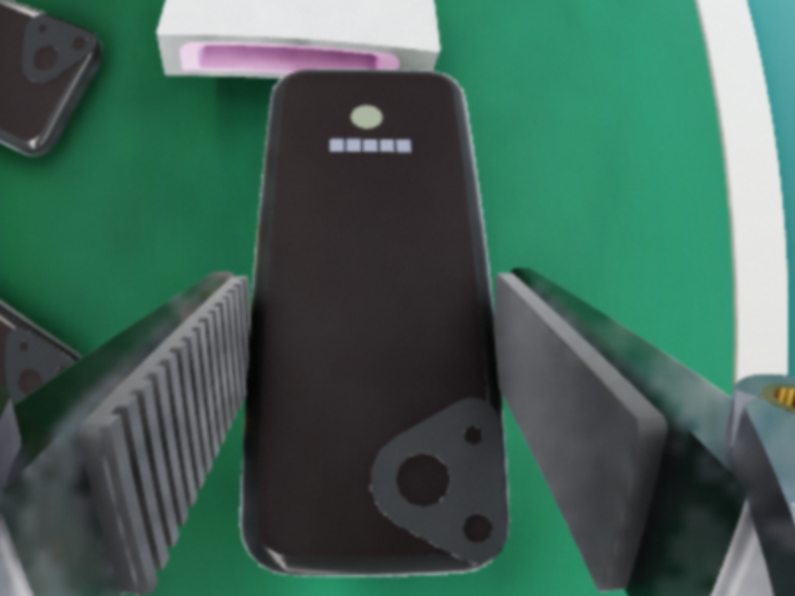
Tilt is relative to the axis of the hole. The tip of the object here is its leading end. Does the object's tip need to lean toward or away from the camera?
It needs to lean toward the camera.
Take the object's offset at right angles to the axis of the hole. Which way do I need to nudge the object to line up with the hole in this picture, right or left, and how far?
Left, 20.4 mm
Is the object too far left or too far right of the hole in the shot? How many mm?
Right, 20.4 mm
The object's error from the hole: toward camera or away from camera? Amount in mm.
Toward camera, 3.4 mm.
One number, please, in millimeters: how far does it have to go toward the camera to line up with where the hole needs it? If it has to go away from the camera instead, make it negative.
-3.4 mm
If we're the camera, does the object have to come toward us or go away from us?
away from us
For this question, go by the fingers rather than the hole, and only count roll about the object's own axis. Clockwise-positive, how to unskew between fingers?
-2.5°
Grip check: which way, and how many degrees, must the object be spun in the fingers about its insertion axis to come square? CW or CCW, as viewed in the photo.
CCW 2.5°
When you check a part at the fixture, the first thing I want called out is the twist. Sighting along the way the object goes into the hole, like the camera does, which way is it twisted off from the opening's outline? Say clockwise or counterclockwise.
counterclockwise
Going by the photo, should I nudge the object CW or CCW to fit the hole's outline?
Nudge it 7.1° CW.
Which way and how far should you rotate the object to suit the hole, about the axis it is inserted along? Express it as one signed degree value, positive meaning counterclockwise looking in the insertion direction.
-7.1°
